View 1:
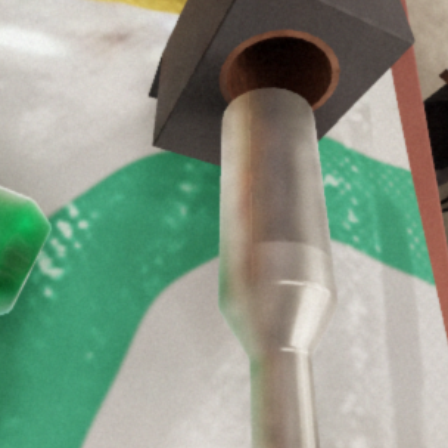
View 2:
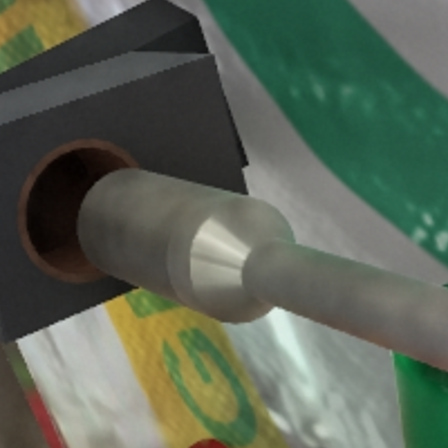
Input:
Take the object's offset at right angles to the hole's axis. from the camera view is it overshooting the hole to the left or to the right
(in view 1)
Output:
to the left

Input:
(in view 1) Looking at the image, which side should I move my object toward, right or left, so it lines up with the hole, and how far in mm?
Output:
Right, 2.7 mm

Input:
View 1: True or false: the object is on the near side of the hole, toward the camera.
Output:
False

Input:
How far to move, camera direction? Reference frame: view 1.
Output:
1.2 mm toward the camera.
